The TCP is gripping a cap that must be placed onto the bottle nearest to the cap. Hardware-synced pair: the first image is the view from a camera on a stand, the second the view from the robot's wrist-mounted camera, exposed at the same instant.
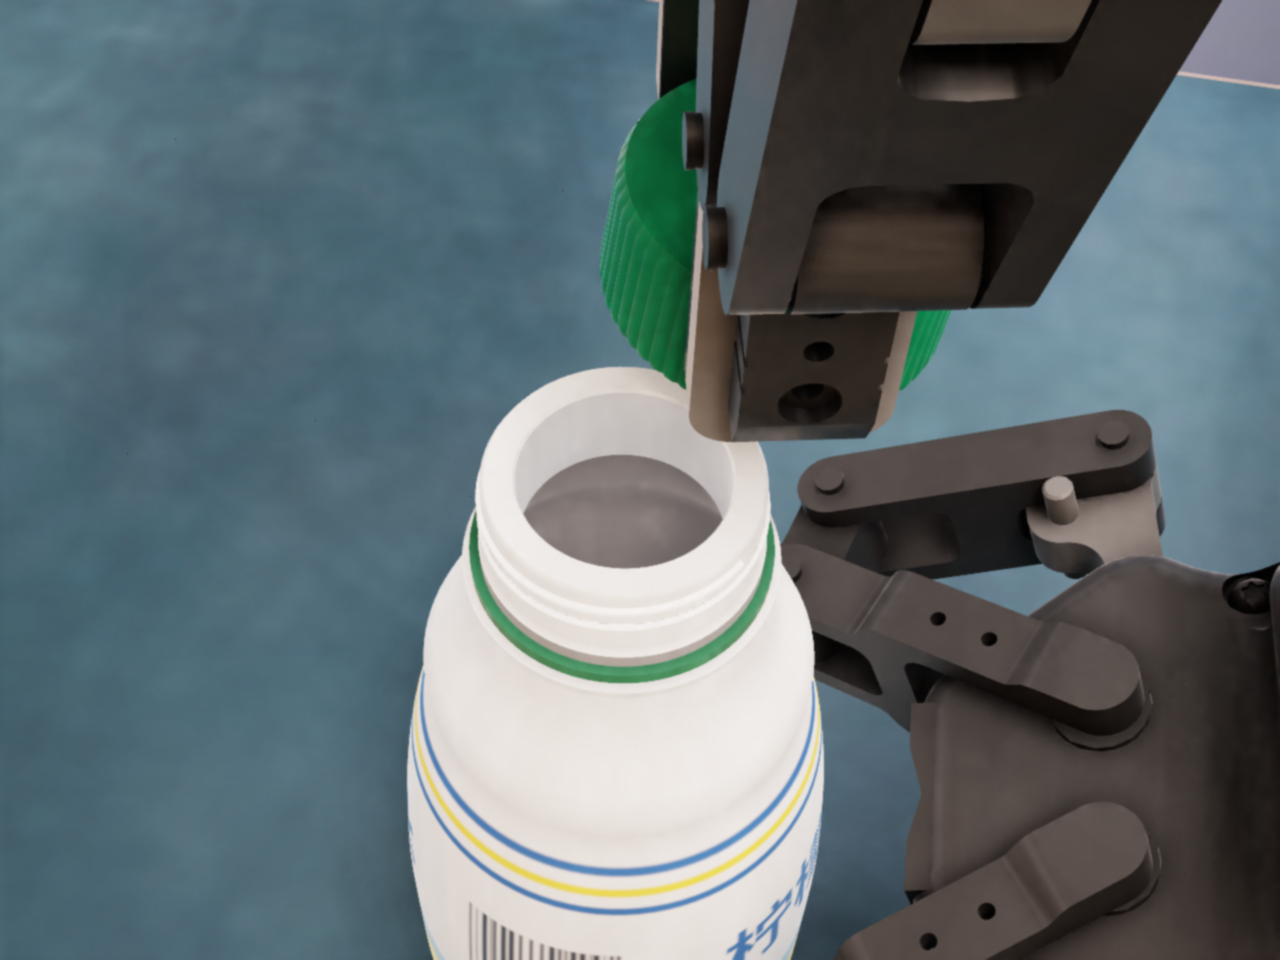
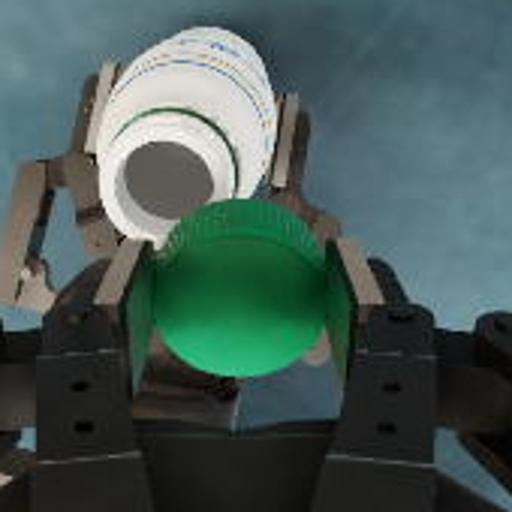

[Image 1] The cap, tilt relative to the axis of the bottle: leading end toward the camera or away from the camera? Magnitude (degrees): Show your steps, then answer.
Leading end at (772, 284)
10 mm back along its center line: (789, 225)
If it were straight, that would be at (779, 225)
The difference has a component of 1.6 px away from the camera
At about 6.2 px/mm, that's 1.6 / 6.2 = 0.3 mm
Its tail end leans asin(0.3 / 10) = 2° that way, so its leading end points toward the camera
So: 2° toward
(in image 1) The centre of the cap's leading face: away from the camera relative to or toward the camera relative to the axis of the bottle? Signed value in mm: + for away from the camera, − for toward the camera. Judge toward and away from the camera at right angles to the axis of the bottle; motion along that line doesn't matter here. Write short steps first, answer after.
Image 1: leading end at (772, 284), bottle at (624, 474)
Image 2: leading end at (240, 273), bottle at (164, 189)
Let g be the gap along the axis, d the offset away from image 1's camera, and s the offset to the right in image 1
s ≈ 15.7 mm
In image 1 it looks 23.3 mm out along the axis: 0.59 g + 0.8 d - 0.05 s = 23.3
In image 2 it looks 25.5 mm across the axis (right is positive): 0.96 d + 0.27 s = 25.5
Solving: g = 10.8 mm, d = 22.1 mm
So: 22.1
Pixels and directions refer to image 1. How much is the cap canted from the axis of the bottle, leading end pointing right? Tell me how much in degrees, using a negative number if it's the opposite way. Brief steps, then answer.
Leading end at (772, 284)
10 mm back along its center line: (789, 225)
If it were straight, that would be at (779, 225)
The difference has a component of 9.8 px right
At about 8.68 px/mm, that's 9.8 / 8.68 = 1.1 mm
Its tail end leans asin(1.1 / 10) = 6° that way, so its leading end points left
So: -6
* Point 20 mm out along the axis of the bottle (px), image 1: (627, 365)
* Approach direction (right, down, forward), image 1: [-0.02, 0.59, 0.81]
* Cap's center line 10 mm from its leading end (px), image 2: (240, 295)
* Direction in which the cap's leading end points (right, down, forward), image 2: [0.02, -0.31, 0.95]
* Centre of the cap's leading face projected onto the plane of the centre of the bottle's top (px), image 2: (240, 256)
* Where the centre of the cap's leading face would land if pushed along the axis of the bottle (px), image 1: (764, 343)
